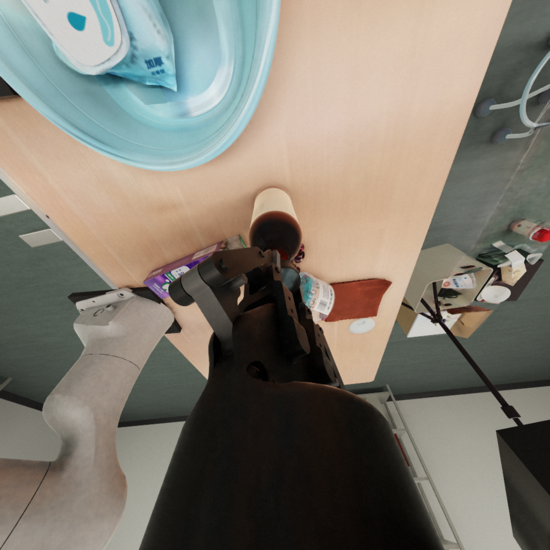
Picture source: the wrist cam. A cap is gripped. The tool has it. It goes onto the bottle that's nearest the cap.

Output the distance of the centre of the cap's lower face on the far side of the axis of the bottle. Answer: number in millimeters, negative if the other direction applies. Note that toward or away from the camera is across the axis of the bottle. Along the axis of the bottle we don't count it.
+1.8
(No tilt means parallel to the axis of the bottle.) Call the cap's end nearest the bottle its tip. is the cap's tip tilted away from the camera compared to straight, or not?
yes
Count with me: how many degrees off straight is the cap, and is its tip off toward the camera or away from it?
12.9 degrees, away from the camera.
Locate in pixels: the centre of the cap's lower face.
[280, 274]
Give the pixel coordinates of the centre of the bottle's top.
[276, 255]
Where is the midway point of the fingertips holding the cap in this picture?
[279, 274]
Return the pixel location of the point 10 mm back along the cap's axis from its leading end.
[282, 279]
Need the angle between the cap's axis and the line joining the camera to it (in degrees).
26.8
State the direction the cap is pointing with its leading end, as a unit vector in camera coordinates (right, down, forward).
[-0.13, -0.42, 0.90]
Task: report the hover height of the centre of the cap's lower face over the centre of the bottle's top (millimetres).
30.6
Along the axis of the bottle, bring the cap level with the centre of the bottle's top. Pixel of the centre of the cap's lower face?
[279, 256]
